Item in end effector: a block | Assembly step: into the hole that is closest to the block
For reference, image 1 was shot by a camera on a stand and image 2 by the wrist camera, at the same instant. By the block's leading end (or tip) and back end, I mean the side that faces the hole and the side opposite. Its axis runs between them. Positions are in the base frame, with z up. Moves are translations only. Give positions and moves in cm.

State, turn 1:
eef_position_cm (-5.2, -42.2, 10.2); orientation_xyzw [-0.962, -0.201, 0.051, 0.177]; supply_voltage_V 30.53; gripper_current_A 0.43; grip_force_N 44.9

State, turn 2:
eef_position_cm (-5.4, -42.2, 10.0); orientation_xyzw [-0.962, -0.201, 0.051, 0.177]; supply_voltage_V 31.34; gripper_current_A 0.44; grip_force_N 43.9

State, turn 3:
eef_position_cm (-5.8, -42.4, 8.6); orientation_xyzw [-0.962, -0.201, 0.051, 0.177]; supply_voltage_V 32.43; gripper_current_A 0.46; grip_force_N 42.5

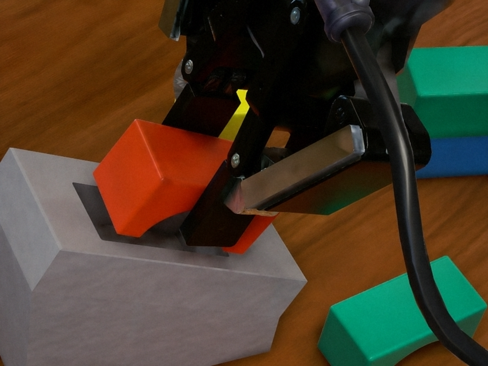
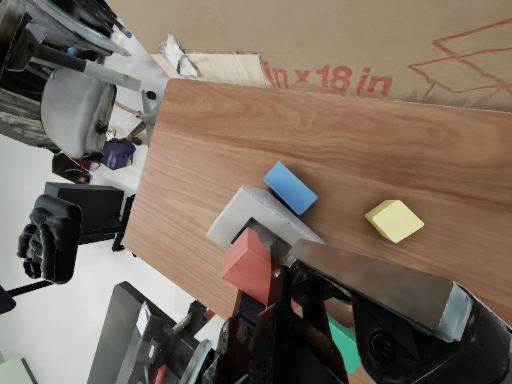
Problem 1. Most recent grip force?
42.5 N
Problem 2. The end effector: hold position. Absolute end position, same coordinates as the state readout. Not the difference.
(-5.8, -42.4, 8.6)
